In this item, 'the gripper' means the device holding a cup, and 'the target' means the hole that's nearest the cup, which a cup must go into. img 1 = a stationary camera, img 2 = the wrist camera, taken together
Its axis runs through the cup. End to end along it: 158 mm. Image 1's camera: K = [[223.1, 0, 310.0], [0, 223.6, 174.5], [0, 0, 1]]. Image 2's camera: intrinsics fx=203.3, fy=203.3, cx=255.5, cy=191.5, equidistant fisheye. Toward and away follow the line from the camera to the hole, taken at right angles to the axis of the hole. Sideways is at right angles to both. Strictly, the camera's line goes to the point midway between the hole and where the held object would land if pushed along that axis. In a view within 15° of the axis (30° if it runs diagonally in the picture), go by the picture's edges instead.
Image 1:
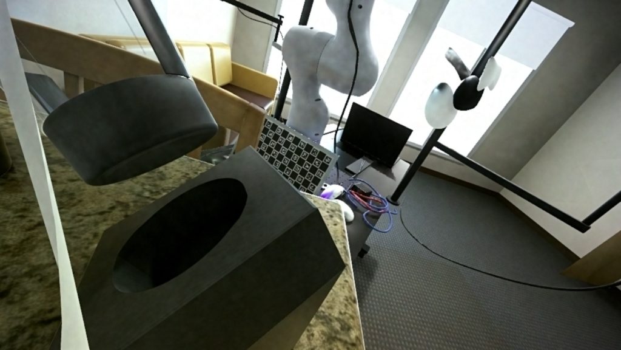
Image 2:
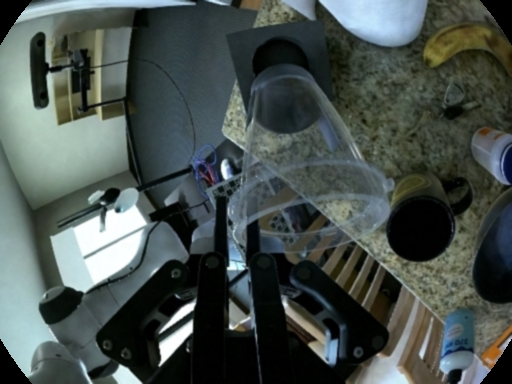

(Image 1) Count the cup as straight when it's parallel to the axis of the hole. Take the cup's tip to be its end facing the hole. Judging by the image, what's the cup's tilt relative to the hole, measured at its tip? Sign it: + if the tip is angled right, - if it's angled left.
-8°

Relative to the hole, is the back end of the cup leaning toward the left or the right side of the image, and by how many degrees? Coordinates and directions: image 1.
Toward the right side, 8 degrees

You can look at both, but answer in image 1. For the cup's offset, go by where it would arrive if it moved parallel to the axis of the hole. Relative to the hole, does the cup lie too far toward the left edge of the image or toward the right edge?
It lies too far toward the right edge.

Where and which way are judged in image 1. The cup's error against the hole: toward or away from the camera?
Away

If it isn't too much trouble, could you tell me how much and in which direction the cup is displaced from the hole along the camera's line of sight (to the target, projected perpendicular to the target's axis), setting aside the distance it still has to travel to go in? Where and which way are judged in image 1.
25.4 mm away from the camera

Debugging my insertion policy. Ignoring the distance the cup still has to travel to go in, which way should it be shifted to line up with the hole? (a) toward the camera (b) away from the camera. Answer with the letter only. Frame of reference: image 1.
a

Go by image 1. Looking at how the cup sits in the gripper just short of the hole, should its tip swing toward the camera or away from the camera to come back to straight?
Its tip should swing 22° away from the camera.

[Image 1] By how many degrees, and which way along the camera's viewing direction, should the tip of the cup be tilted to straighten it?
22° away from the camera

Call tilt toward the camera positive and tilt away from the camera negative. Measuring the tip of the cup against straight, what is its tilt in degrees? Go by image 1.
+22°
